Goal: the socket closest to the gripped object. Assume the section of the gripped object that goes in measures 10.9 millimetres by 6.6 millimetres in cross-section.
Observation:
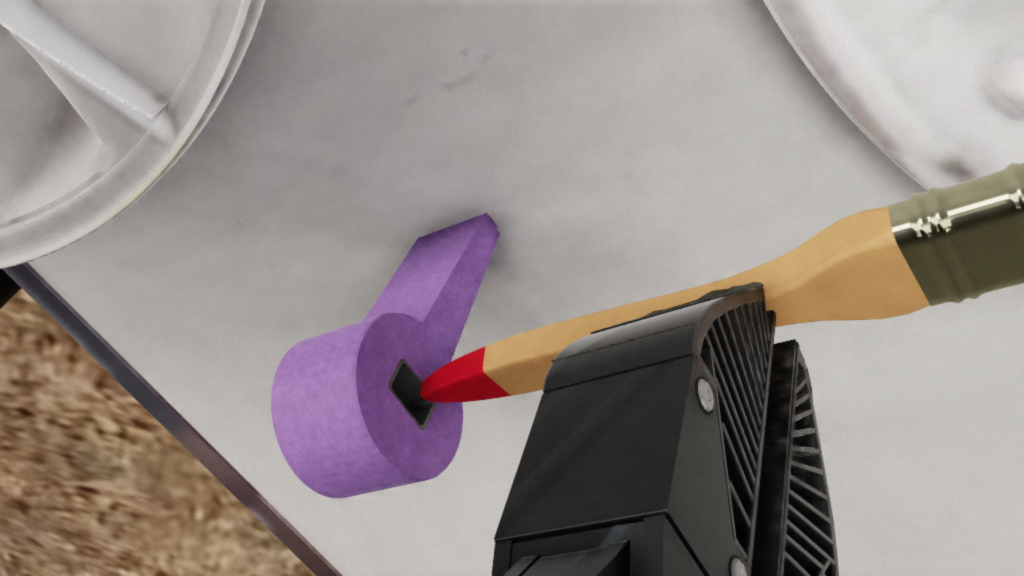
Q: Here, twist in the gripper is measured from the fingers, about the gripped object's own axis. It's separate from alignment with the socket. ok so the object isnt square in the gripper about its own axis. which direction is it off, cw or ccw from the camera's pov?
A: ccw
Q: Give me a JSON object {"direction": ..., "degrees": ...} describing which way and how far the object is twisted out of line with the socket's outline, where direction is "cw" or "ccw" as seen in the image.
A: {"direction": "ccw", "degrees": 17.0}
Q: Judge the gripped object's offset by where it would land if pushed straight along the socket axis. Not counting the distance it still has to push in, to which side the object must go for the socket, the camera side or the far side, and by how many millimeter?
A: To the camera side, 4 mm.
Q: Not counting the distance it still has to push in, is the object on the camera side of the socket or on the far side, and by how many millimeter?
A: On the far side, 4 mm.
